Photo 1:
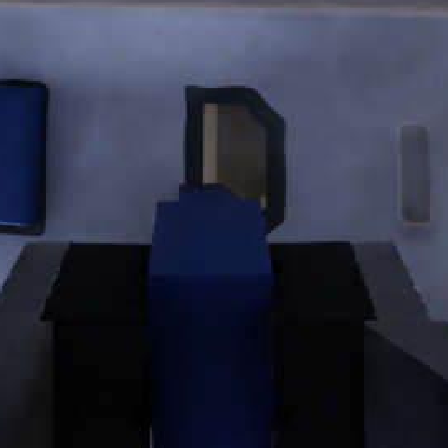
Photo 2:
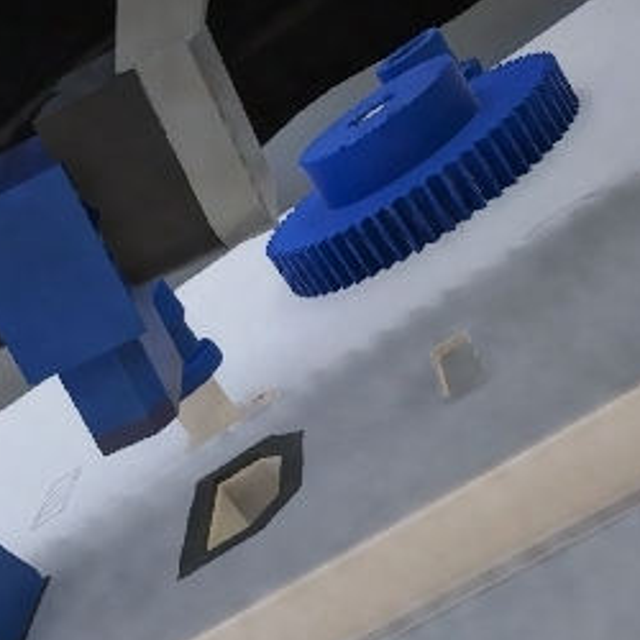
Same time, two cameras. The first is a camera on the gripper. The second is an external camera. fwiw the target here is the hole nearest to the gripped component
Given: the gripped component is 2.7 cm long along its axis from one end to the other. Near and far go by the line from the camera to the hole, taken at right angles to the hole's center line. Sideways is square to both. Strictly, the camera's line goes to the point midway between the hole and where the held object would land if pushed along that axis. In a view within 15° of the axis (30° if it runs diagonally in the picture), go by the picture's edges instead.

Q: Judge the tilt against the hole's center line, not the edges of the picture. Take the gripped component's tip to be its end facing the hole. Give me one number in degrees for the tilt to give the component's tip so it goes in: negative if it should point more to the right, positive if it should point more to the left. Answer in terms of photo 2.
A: -9°
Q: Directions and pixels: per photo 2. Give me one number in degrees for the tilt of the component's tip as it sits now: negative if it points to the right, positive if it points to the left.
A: +9°
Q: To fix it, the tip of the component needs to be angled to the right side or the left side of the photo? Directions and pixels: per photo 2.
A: It needs to be angled to the right side.
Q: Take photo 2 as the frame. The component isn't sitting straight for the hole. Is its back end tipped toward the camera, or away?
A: Toward
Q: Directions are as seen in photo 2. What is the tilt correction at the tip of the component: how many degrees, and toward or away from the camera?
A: 9° toward the camera
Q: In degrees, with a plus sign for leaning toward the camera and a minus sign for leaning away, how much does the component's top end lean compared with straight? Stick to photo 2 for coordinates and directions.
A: +9°
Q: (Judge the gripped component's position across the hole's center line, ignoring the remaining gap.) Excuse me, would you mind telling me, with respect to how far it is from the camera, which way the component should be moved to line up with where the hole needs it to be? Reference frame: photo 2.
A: Farther from the camera
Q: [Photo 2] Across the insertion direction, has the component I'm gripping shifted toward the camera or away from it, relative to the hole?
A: It has shifted toward the camera.
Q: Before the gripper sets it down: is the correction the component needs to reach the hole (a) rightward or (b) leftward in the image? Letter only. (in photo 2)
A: a
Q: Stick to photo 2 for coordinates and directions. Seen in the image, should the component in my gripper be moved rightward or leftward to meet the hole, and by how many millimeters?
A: Rightward, 2.3 mm
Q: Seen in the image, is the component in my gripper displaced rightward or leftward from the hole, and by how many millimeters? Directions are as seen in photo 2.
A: Leftward, 2.3 mm
